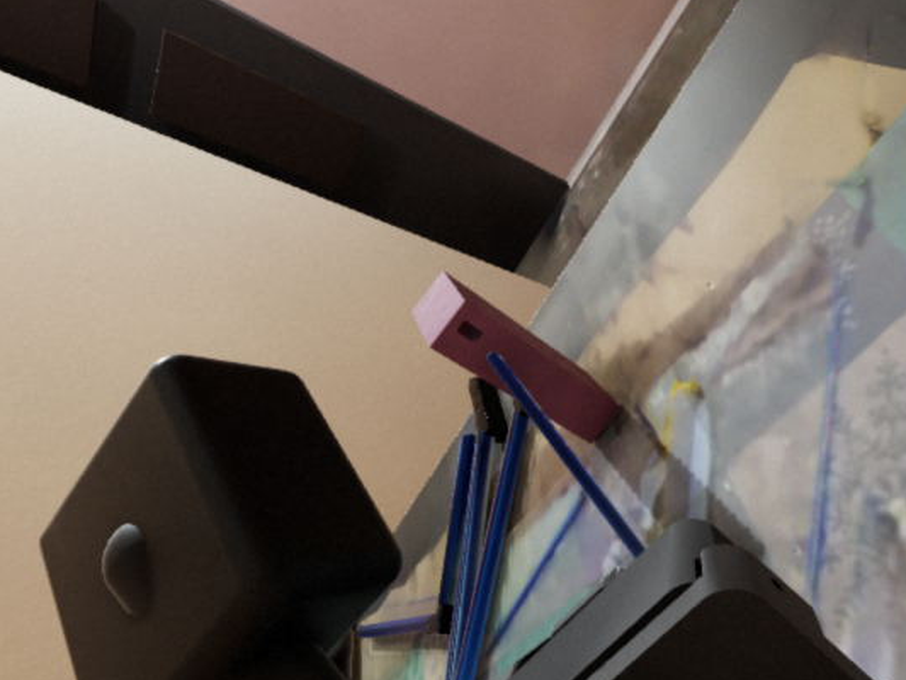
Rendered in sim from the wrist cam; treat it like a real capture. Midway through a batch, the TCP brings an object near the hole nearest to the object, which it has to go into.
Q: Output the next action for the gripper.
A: Swing the object's tail end 13 degrees left and 22 degrees toward the top of the picture, pivoting on its leading end. Twist it 12 degrees counterclockwise, as seen from its tail end. Shift the object 5.7 mm left and 6.6 mm toward the top of the picture. Then guide it straight in.
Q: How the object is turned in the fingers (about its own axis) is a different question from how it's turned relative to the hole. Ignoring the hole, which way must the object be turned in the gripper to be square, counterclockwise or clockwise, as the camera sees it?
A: It must be turned counterclockwise in the gripper.
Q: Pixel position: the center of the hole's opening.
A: (469, 332)
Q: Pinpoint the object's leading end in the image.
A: (494, 358)
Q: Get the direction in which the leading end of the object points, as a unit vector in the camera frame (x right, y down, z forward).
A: [-0.57, -0.69, 0.45]
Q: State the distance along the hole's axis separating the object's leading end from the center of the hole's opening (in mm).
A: 14.7
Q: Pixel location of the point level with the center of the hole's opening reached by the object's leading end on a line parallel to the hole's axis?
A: (484, 343)
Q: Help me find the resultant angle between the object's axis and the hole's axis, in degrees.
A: 26
